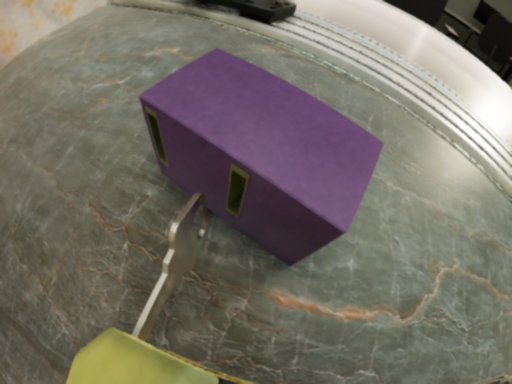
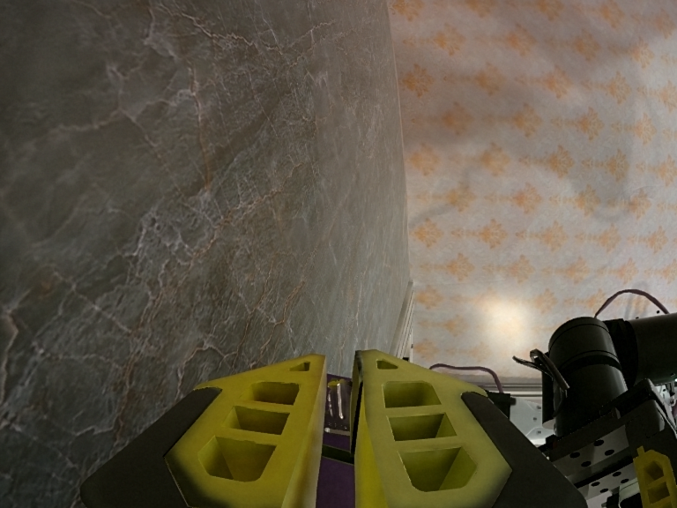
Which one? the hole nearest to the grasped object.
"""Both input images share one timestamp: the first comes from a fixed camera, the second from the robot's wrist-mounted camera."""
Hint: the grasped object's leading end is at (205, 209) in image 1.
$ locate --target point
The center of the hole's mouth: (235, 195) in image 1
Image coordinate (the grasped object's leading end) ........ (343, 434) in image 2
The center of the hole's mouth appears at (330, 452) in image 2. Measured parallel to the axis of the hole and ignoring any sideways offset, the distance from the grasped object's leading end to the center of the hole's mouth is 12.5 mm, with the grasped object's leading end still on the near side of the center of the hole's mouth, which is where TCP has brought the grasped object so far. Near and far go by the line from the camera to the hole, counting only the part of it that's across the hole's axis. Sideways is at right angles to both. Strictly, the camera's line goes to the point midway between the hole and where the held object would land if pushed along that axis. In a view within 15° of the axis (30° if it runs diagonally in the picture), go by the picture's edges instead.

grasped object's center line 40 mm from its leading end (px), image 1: (144, 327)
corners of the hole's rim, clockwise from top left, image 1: (232, 169), (246, 179), (237, 214), (227, 207)
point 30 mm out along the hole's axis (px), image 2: (319, 410)
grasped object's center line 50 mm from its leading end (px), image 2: (341, 383)
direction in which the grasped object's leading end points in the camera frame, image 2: [0.02, 0.72, 0.69]
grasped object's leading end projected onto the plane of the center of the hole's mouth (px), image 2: (346, 450)
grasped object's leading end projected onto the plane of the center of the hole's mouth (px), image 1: (229, 182)

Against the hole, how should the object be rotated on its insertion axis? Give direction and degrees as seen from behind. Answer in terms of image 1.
Clockwise 11°

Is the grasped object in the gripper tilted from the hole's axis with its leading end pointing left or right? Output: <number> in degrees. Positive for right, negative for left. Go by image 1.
-11

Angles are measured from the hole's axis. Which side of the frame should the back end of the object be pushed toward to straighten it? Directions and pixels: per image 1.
Left

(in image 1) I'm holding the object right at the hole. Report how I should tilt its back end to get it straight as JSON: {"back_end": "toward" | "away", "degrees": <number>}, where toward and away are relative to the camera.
{"back_end": "away", "degrees": 16}

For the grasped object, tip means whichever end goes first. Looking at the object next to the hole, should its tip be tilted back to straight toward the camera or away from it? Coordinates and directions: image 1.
Its tip should be tilted back toward the camera.

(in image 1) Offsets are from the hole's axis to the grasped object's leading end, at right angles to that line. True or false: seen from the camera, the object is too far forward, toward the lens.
True

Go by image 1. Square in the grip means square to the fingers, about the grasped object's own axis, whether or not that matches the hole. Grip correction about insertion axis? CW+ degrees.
-9°

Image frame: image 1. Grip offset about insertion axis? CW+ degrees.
+9°
